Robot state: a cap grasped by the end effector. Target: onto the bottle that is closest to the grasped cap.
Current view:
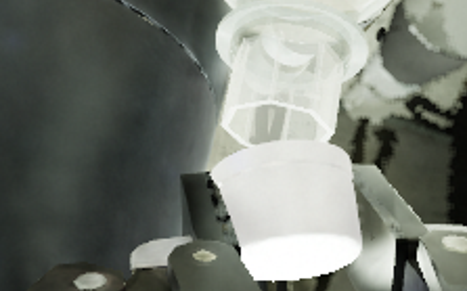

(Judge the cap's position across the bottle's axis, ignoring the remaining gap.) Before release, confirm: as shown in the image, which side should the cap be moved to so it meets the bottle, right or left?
Left
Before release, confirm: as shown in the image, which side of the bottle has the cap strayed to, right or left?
Right
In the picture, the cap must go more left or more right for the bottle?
More left
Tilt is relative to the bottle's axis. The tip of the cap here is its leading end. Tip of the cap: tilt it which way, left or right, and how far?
15° to the right
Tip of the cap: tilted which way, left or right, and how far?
15° to the left
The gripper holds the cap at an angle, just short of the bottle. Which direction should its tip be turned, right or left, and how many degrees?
Right, 15 degrees
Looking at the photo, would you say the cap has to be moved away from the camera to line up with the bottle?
No
